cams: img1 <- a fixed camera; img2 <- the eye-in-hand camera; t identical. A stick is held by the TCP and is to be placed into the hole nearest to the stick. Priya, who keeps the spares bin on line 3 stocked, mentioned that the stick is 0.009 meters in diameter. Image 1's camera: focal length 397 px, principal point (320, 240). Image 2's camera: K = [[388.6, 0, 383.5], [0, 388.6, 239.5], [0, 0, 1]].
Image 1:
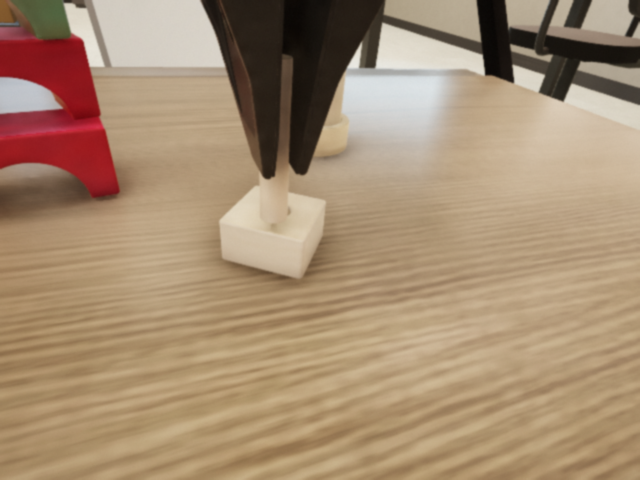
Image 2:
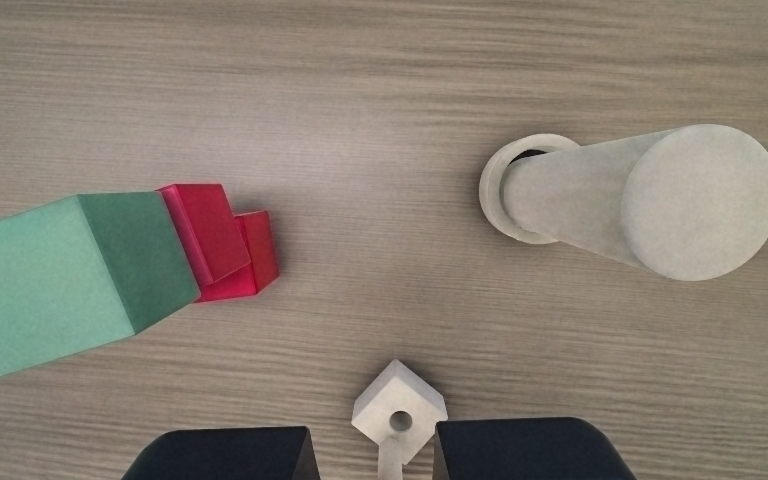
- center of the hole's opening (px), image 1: (277, 209)
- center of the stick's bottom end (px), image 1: (273, 217)
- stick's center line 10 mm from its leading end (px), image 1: (273, 189)
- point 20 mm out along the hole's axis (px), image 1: (278, 156)
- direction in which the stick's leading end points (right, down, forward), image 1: [-0.08, 0.84, 0.53]
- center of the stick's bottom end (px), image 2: (389, 448)
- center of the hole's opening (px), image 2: (400, 422)
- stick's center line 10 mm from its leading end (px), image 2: (390, 464)
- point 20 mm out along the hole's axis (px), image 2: (401, 455)
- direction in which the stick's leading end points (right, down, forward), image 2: [0.01, -0.10, 0.99]
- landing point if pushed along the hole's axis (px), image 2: (389, 442)
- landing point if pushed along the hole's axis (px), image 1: (273, 225)

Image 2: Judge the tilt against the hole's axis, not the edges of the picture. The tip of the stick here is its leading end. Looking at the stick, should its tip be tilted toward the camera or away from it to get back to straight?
toward

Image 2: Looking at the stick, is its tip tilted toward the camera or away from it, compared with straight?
away

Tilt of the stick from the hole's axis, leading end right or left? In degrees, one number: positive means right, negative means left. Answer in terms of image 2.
-1

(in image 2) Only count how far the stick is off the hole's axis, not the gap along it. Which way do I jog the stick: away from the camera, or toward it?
toward

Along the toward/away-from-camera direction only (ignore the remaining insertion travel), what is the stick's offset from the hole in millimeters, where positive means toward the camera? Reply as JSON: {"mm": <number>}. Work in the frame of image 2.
{"mm": -9.4}
